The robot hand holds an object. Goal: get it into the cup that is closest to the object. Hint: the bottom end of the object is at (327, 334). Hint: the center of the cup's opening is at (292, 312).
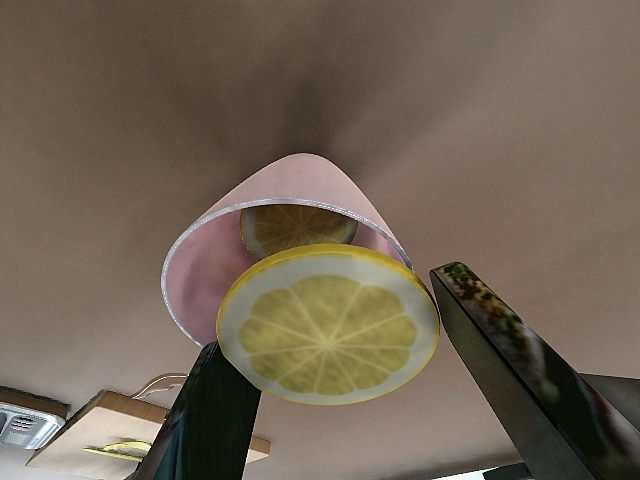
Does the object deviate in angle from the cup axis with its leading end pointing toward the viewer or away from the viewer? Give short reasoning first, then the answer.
Leading end at (327, 334)
10 mm back along its center line: (328, 369)
If it were straight, that would be at (328, 371)
The difference has a component of 2.2 px toward the viewer
At about 2.2 px/mm, that's 2.2 / 2.2 = 1.0 mm
Its rear end leans asin(1.0 / 10) = 6° that way, so its leading end points away from the viewer
Answer: away

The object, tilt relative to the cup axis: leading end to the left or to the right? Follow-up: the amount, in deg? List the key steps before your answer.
Leading end at (327, 334)
10 mm back along its center line: (328, 369)
If it were straight, that would be at (328, 371)
The difference has a component of 0.8 px to the left
At about 4.21 px/mm, that's 0.8 / 4.21 = 0.2 mm
Its rear end leans asin(0.2 / 10) = 1° that way, so its leading end points to the right
Answer: 1 degree right

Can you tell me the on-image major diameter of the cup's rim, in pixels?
247

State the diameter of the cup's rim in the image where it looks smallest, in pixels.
168

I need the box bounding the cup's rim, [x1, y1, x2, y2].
[166, 204, 413, 373]

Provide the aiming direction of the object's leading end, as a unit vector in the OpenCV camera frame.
[0.00, -0.47, 0.88]

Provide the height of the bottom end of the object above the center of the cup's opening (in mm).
7.7

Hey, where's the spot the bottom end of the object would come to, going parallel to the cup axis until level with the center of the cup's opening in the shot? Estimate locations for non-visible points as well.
(326, 311)
